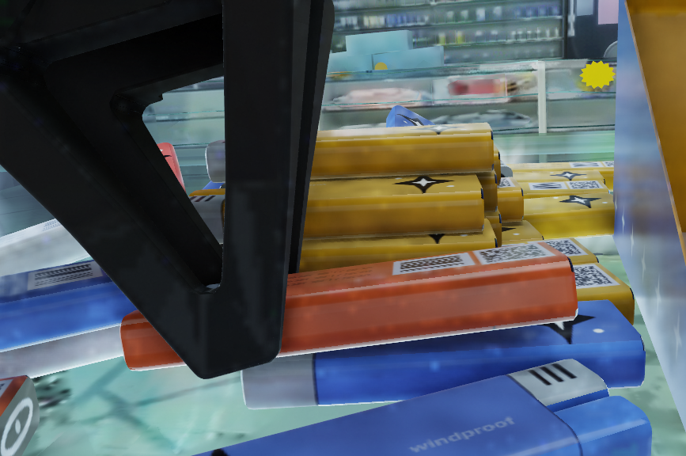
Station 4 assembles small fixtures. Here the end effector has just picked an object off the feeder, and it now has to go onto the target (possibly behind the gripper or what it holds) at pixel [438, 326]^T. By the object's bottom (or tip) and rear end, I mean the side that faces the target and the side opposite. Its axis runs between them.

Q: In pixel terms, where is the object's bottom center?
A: (355, 333)
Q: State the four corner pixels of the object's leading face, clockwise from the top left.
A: (123, 380), (171, 342), (549, 294), (579, 323)
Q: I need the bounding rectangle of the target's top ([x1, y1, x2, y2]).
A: [237, 296, 647, 362]
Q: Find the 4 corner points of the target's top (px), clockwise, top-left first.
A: (261, 316), (609, 296), (647, 338), (237, 362)
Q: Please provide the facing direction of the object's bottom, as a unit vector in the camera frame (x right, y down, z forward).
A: [0.13, 0.99, 0.11]
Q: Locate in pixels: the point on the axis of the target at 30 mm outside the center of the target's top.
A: (432, 192)
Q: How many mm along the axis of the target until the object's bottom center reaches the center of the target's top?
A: 5.3 mm
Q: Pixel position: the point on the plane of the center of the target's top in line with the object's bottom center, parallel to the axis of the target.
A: (357, 358)
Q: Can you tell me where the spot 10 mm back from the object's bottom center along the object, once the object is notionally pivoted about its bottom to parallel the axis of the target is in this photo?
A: (351, 285)
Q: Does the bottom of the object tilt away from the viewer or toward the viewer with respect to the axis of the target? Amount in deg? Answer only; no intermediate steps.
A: Toward, 9 degrees
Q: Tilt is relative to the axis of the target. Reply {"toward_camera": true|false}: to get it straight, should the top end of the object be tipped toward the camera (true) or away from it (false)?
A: {"toward_camera": true}
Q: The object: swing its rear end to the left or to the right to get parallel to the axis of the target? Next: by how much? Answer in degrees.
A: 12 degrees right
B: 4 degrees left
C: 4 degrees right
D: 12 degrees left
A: C
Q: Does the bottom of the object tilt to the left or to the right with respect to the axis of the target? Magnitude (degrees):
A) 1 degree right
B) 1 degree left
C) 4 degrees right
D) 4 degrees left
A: C
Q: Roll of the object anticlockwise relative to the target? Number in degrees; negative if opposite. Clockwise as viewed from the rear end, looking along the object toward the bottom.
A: 0
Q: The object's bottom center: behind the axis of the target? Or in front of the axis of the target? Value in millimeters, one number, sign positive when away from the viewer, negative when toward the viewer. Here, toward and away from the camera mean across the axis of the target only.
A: -12.9
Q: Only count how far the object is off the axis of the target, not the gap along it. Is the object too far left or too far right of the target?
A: left
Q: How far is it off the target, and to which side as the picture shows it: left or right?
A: 17.2 mm to the left
